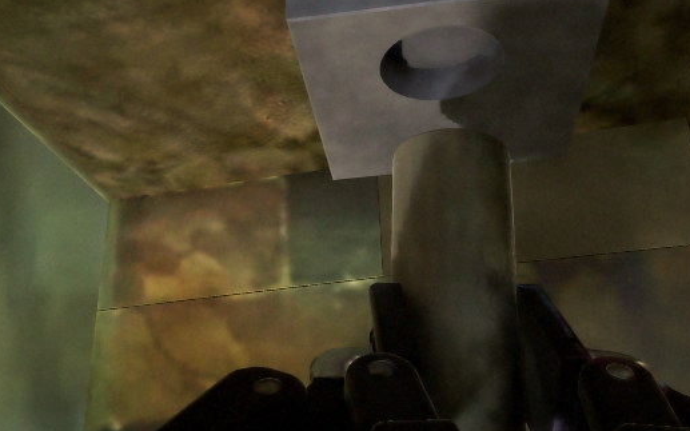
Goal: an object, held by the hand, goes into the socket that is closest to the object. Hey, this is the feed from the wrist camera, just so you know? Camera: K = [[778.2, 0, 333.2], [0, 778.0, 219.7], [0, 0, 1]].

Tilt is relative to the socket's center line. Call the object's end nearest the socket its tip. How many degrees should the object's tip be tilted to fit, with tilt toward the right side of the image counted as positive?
-4.8°
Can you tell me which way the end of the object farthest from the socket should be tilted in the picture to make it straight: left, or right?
Right
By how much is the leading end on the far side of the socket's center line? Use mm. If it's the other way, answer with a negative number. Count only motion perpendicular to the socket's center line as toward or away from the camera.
5.9
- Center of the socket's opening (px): [441, 65]
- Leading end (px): [450, 156]
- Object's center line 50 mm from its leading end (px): [455, 361]
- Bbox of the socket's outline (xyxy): [379, 25, 504, 100]
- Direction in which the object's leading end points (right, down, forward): [0.05, -0.90, 0.42]
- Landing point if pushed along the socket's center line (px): [441, 79]
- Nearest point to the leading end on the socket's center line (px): [450, 144]
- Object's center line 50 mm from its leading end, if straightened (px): [474, 360]
